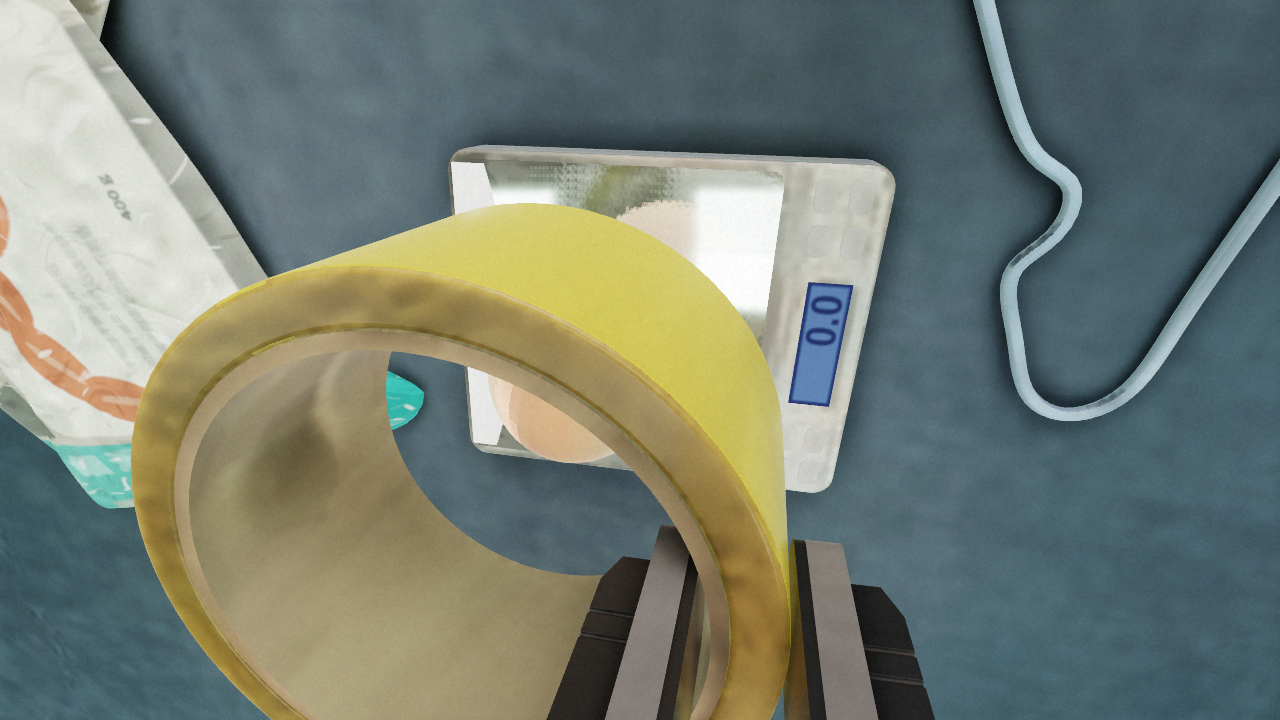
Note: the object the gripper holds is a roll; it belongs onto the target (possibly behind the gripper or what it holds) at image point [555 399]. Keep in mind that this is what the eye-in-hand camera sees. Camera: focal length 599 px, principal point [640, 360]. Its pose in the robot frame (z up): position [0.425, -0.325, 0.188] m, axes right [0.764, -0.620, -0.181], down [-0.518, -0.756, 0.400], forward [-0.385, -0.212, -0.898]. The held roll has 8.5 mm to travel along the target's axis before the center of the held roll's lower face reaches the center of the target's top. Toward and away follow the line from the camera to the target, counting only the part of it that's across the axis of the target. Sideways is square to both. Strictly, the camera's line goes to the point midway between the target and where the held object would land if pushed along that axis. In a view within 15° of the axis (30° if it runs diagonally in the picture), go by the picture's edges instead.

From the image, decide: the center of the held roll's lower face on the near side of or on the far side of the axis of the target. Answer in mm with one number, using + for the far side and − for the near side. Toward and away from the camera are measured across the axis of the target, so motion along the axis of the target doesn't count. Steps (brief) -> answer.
Leading end at [551, 433], target at [555, 399]
Gap along the axis ≈ 8.5 mm
Pushed straight on, it lands at [562, 414]
Its miss has a component of 9.5 px to the far side
Scale that way ≈ 3.53 px/mm
Offset = 9.5 / 3.53 = 2.7 mm
Final answer: 2.7

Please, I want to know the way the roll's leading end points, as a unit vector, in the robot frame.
[0.00, -0.03, -1.00]

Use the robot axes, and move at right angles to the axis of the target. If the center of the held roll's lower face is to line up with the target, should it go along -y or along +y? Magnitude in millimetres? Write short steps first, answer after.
Move right ≈ -3.4 mm, along [0.33, -0.94, 0.00]
Move to the far side ≈ -2.7 mm, along [-0.94, -0.33, 0.00]
y: -3.4 × -0.94 + -2.7 × -0.33 = 4.1 mm
Final answer: +y, 4.1 mm

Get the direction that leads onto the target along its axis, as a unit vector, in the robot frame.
[0.00, 0.00, -1.00]

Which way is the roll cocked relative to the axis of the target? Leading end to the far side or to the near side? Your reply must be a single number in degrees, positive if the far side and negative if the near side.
1

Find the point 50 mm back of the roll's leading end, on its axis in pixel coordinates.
[442, 595]

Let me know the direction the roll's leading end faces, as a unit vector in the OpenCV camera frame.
[0.19, -0.38, 0.90]

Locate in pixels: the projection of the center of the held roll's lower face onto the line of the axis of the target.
[543, 416]

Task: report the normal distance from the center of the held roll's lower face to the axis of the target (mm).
4.3 mm
